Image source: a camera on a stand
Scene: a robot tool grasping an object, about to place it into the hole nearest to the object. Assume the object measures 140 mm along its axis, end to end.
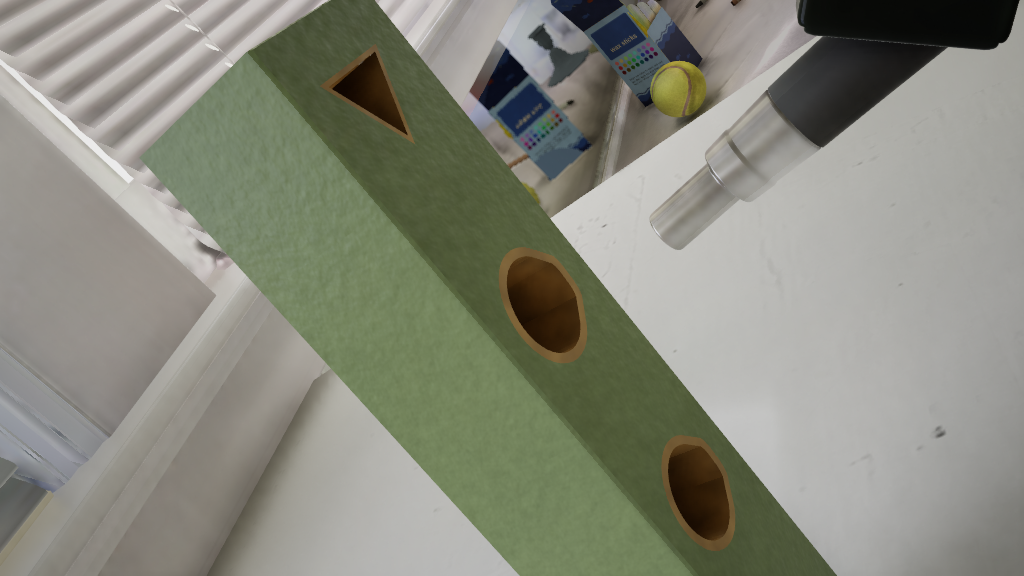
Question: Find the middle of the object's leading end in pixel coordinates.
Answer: (664, 233)

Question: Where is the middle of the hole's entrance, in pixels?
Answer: (545, 302)

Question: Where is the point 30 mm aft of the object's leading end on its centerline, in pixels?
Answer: (846, 72)

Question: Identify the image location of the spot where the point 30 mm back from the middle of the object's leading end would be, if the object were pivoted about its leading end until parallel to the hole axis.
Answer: (872, 119)

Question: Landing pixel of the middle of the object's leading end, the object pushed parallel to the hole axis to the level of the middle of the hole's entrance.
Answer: (536, 303)

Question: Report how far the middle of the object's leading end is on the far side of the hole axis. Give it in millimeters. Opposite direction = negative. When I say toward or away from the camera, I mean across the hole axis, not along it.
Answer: -2

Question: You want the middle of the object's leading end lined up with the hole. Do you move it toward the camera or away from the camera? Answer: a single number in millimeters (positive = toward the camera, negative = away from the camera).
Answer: -2

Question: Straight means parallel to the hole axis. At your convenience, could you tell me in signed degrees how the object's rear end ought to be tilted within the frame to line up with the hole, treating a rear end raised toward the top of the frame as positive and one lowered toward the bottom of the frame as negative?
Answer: -12°

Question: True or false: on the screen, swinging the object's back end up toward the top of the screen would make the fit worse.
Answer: True

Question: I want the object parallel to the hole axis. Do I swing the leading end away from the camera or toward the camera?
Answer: away

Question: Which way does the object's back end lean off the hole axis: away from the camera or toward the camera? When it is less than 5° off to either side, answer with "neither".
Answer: away
